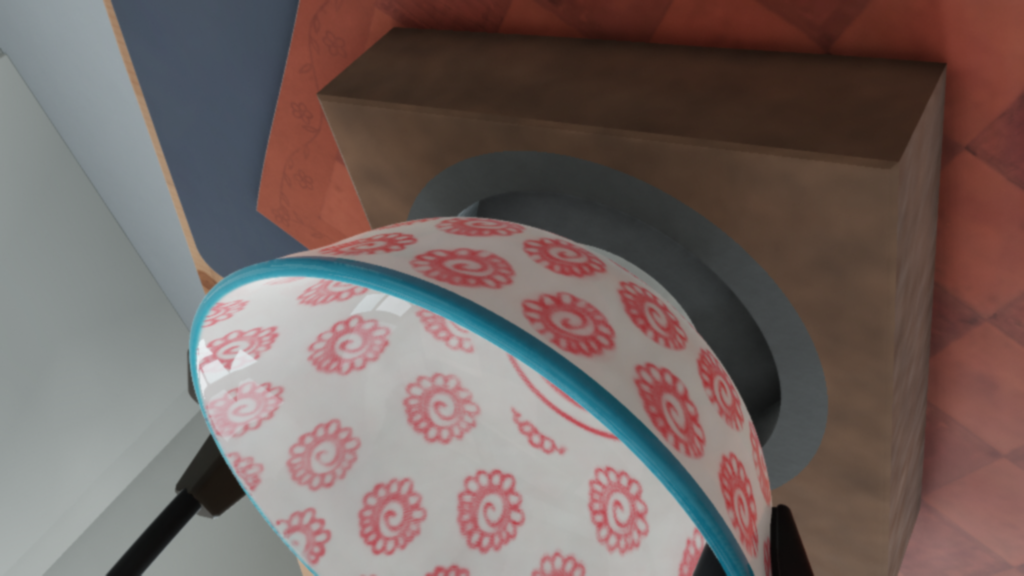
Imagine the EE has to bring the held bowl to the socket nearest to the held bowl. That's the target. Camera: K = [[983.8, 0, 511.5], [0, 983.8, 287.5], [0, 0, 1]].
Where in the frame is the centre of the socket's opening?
(596, 344)
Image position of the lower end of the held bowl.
(599, 335)
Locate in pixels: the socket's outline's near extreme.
(668, 236)
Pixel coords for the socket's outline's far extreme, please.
(543, 423)
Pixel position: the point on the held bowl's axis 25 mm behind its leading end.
(540, 414)
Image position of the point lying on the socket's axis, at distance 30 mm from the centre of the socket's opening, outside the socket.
(530, 443)
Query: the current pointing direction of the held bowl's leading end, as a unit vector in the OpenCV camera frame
[0.52, -0.59, 0.62]
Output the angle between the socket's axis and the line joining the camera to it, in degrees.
55°
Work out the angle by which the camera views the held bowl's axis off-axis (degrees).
51°
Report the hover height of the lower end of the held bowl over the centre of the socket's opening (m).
0.0042 m
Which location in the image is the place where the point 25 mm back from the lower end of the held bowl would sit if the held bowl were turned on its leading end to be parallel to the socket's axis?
(542, 420)
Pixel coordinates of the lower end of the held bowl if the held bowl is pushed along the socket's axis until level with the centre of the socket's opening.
(608, 322)
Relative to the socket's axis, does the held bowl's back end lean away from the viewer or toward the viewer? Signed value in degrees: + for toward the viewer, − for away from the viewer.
3
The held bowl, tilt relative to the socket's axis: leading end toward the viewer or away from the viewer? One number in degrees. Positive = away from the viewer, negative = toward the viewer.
3
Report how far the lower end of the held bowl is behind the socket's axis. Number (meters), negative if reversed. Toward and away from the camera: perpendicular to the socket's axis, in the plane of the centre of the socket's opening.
-0.0091
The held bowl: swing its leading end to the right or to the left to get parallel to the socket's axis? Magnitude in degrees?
Left, 2°
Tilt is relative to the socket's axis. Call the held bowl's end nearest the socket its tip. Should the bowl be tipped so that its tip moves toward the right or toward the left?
Its tip should move toward the left.
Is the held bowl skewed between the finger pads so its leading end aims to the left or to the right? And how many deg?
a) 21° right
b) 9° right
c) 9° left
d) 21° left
a
